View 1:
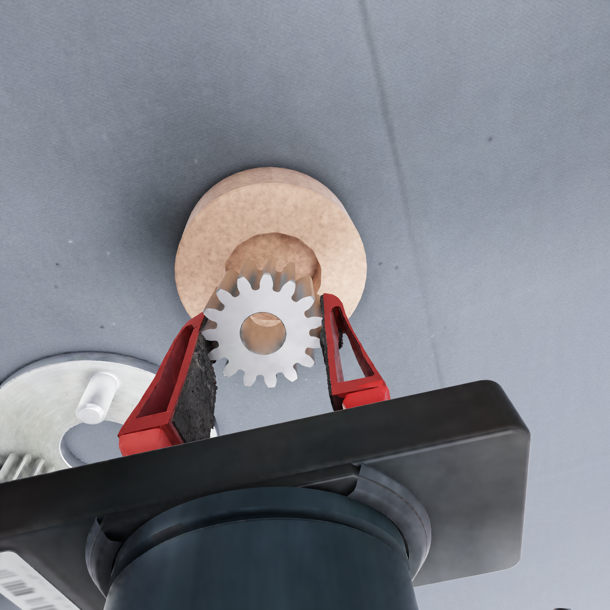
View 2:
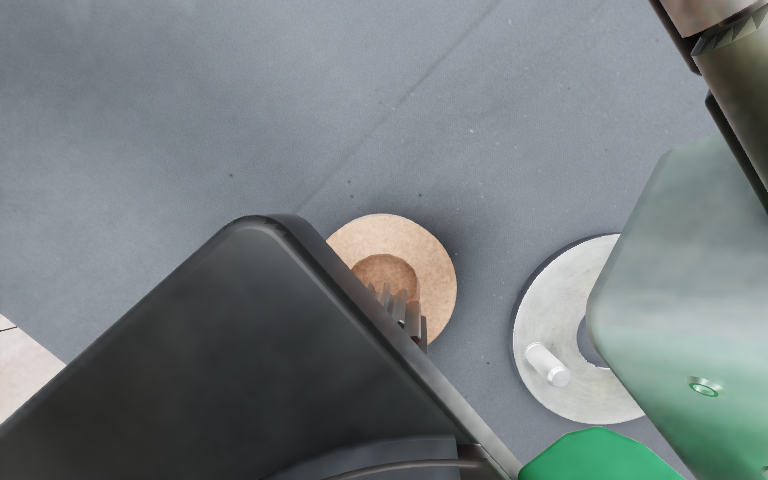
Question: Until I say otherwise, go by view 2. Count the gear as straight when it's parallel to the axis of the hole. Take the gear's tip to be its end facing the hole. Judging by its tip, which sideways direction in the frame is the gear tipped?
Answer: Right
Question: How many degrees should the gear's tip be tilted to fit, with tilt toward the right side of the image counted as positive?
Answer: -8°
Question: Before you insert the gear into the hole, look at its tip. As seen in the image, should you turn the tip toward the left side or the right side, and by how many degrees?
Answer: The left side, 8 degrees
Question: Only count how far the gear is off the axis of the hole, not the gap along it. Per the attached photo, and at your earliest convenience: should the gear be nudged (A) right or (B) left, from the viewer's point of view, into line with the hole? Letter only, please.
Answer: A
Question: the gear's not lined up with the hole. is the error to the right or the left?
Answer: to the left
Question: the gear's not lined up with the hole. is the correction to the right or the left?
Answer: to the right
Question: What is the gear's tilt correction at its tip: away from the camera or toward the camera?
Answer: The tip needs 9° away from the camera.
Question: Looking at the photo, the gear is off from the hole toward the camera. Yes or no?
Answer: No
